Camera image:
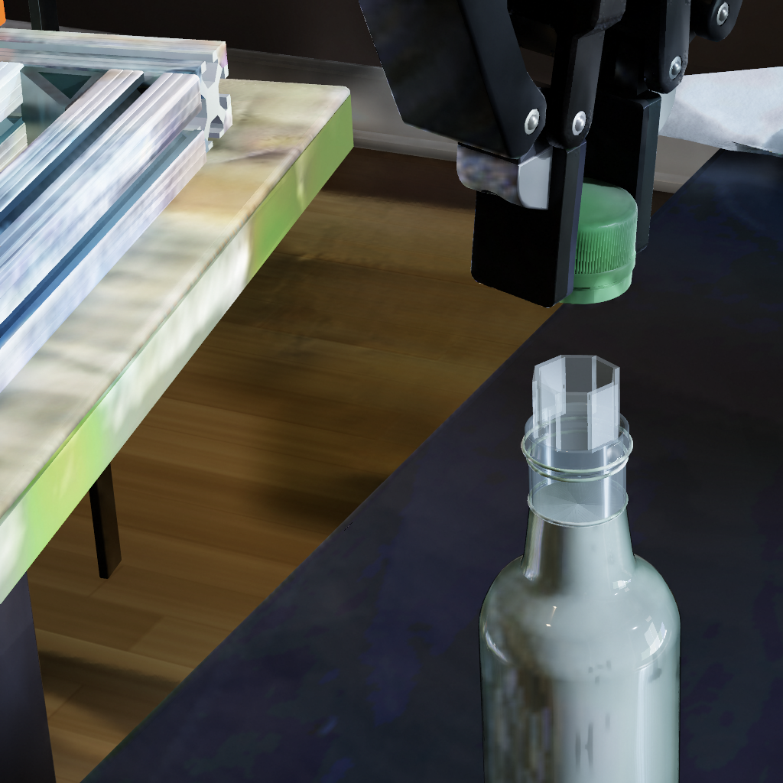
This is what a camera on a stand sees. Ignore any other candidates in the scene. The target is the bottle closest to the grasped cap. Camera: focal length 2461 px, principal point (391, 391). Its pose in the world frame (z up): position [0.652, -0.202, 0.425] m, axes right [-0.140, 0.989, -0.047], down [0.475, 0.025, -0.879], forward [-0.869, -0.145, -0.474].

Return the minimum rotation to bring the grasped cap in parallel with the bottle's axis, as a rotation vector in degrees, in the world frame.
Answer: [4, -1, 0]

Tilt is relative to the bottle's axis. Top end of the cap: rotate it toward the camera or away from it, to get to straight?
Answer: Away

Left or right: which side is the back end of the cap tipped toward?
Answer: Right

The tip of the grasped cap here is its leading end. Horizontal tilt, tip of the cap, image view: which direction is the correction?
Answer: Right

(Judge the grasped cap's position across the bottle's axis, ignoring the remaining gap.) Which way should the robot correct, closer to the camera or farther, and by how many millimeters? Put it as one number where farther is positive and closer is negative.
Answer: +11.7 mm

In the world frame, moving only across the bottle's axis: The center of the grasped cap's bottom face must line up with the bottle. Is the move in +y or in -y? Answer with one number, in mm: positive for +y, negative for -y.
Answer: -0.7

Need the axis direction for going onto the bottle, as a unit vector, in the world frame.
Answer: [0.00, 0.00, -1.00]

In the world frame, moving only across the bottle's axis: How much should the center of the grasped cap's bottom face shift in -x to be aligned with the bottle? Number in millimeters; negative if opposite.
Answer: 11.6

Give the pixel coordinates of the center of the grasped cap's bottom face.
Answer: (573, 277)

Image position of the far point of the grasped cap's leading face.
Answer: (573, 251)

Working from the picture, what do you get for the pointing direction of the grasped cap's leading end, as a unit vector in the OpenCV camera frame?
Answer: [-0.02, 0.86, 0.51]

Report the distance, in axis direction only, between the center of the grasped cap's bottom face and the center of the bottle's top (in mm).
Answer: 30.1 mm

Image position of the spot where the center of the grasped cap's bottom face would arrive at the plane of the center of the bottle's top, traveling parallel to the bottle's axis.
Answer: (575, 399)
